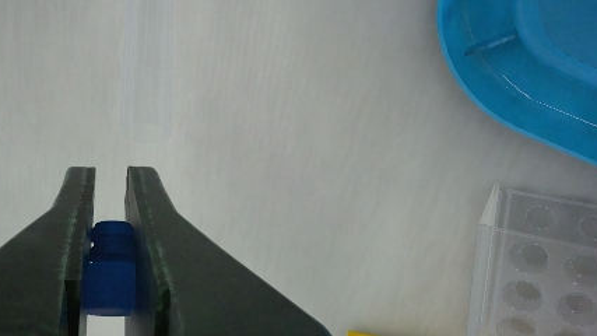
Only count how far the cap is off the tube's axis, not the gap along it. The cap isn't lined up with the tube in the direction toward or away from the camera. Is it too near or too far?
Too near
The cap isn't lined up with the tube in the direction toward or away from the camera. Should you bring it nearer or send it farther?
Farther
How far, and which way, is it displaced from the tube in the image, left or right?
5.9 mm left
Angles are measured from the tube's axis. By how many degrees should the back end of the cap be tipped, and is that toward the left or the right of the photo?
2°, toward the left.
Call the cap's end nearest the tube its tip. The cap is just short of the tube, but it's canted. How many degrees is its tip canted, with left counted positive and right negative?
+2°
